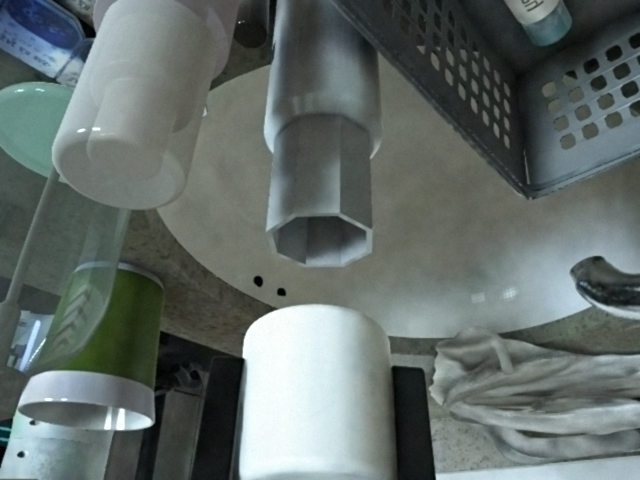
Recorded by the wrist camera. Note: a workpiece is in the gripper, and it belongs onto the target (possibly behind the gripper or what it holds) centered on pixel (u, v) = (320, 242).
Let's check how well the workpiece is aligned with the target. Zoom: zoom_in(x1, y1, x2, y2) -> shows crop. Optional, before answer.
zoom_in(150, 100, 530, 480)
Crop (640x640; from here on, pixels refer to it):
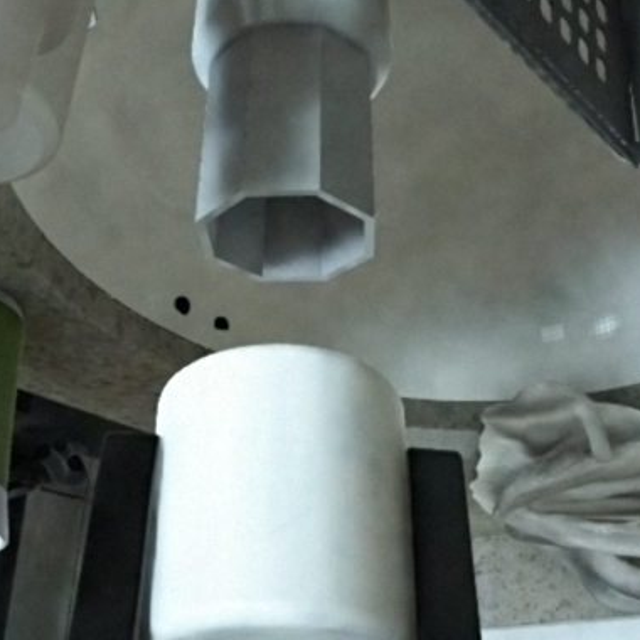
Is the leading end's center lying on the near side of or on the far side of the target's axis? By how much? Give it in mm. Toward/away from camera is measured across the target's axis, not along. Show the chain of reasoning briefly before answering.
Leading end at [281, 401], target at [286, 239]
Gap along the axis ≈ 25.2 mm
Pushed straight on, it lands at [285, 249]
Its miss has a component of 10.1 px to the far side
Scale that way ≈ 3.28 px/mm
Offset = 10.1 / 3.28 = 3.1 mm
Answer: 3.1 mm to the far side
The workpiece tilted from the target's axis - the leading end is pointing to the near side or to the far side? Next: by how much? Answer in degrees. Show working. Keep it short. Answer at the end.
If it were straight, the workpiece would be seen about 69° from end-on
It's seen about 62° from end-on
Its back end leans 69 - 62 = 7° to the near side, so its leading end points to the far side
Answer: 7 deg to the far side
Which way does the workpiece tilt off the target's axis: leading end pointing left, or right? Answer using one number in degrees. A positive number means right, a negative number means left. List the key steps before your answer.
Leading end at [281, 401]
30 mm back along its center line: [276, 624]
If it were straight, that would be at [274, 631]
The difference has a component of 2.0 px right
At about 8.15 px/mm, that's 2.0 / 8.15 = 0.2 mm
Its back end leans asin(0.2 / 30) = 0° that way
Answer: 0
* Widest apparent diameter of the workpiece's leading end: 239 px
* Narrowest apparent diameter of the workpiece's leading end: 115 px
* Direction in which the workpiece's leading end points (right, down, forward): [0.02, -0.78, 0.63]
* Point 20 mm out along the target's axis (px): [283, 359]
